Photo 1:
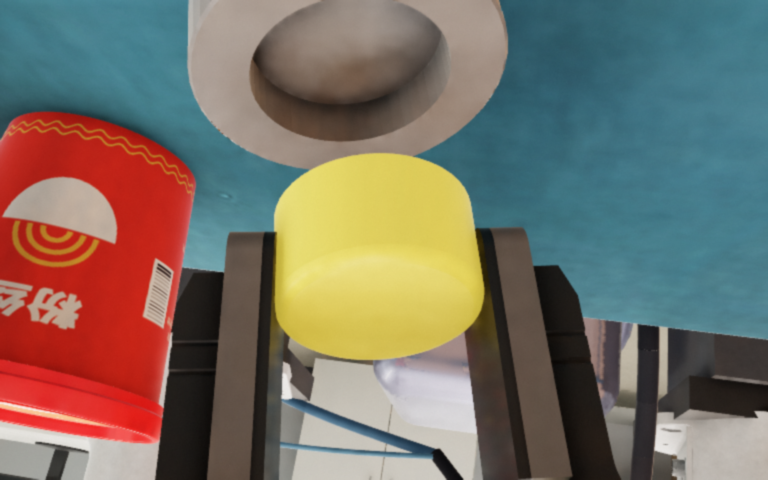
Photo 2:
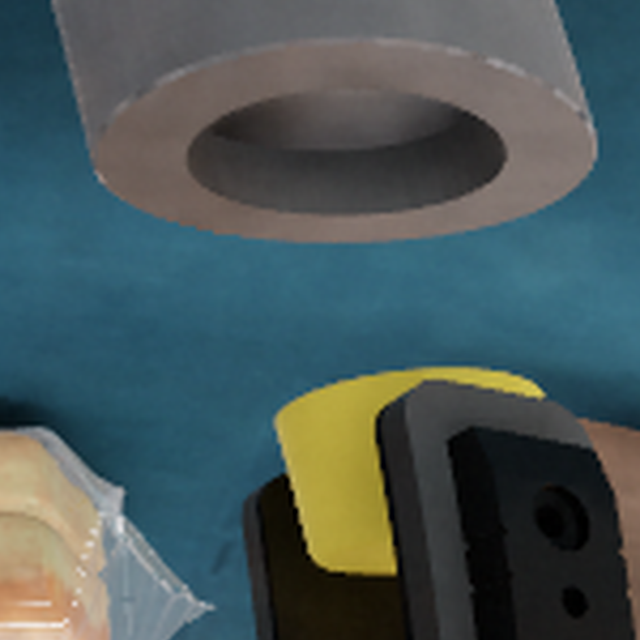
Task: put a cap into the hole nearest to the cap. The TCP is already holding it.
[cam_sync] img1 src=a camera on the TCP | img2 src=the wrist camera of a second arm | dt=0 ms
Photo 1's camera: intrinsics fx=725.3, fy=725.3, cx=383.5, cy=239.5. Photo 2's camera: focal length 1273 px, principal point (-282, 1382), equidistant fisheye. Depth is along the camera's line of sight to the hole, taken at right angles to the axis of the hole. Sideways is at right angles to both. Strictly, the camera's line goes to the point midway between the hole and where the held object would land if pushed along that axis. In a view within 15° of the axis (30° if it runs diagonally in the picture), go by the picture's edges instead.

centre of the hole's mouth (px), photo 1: (351, 77)
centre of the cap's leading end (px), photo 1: (373, 219)
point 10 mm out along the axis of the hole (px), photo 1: (357, 119)
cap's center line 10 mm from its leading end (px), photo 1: (377, 272)
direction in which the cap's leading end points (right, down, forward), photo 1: [-0.07, -0.81, 0.59]
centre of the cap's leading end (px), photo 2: (408, 407)
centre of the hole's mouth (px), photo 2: (347, 158)
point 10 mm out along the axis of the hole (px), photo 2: (364, 231)
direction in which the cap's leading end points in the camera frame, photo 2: [-0.22, -0.90, -0.39]
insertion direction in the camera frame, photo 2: [-0.14, -0.88, -0.45]
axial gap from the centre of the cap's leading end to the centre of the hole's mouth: 32 mm
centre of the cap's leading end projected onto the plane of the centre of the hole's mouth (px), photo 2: (358, 160)
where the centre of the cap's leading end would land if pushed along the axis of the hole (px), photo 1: (352, 71)
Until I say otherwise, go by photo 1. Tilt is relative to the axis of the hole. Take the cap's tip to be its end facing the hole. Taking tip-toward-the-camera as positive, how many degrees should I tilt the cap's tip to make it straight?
5 degrees
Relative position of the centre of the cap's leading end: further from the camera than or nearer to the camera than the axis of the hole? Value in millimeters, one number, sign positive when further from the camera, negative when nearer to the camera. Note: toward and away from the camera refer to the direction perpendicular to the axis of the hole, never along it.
-2
